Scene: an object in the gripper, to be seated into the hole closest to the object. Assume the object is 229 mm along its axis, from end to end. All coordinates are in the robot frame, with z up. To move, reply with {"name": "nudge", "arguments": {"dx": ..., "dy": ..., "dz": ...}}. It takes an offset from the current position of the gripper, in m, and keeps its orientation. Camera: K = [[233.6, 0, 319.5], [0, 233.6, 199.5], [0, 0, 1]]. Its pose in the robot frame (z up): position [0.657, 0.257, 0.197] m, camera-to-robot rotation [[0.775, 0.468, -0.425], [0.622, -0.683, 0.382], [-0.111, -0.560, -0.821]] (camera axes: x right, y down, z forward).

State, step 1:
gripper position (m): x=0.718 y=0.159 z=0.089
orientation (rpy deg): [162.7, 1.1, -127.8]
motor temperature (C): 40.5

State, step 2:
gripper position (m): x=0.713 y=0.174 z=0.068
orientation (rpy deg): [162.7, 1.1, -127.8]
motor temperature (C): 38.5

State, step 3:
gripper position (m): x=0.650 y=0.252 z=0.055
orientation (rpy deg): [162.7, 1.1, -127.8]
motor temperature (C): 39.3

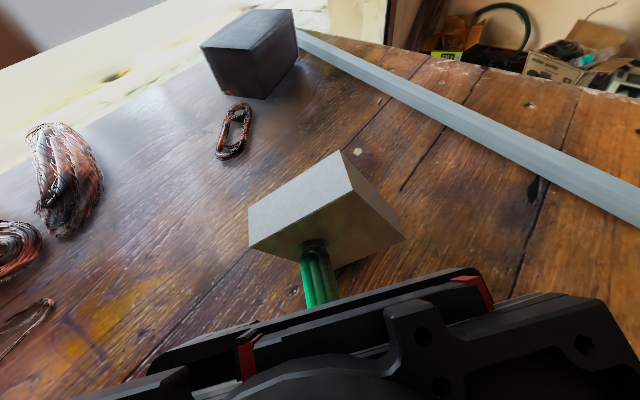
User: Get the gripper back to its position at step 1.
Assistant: {"name": "nudge", "arguments": {"dx": 0.068, "dy": -0.093, "dz": 0.034}}
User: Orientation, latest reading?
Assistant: [162.7, 1.1, -127.8]
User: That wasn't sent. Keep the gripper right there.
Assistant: {"name": "nudge", "arguments": {"dx": 0.000, "dy": 0.000, "dz": 0.000}}
